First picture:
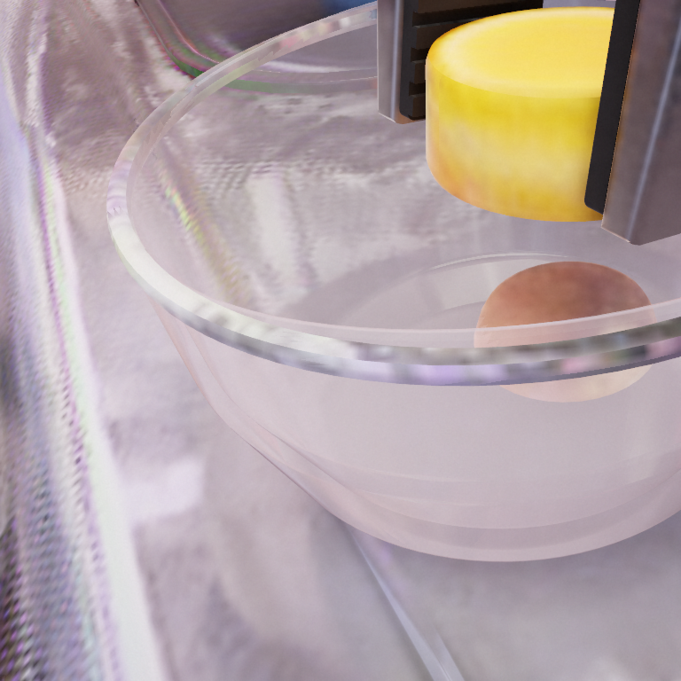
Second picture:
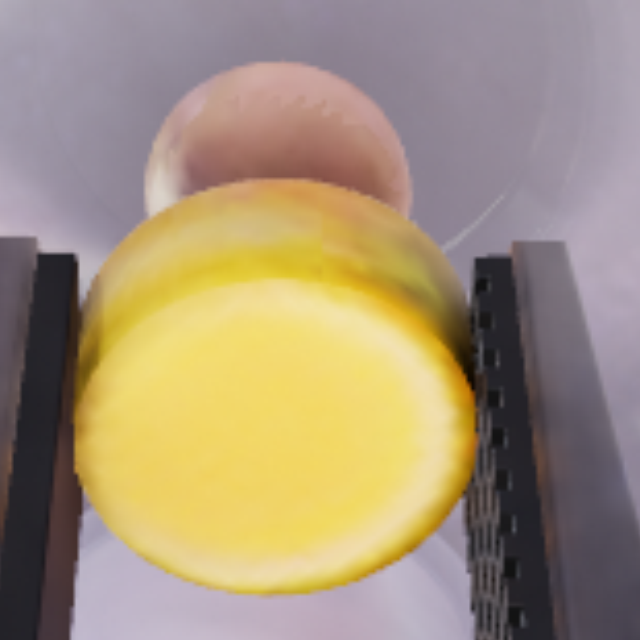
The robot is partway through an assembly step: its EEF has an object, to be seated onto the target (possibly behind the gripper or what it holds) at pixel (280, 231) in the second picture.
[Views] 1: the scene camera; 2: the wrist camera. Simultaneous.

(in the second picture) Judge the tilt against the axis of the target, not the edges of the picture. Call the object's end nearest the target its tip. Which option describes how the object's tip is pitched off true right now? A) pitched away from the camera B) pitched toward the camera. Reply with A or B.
B
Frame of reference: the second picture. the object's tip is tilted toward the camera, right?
yes
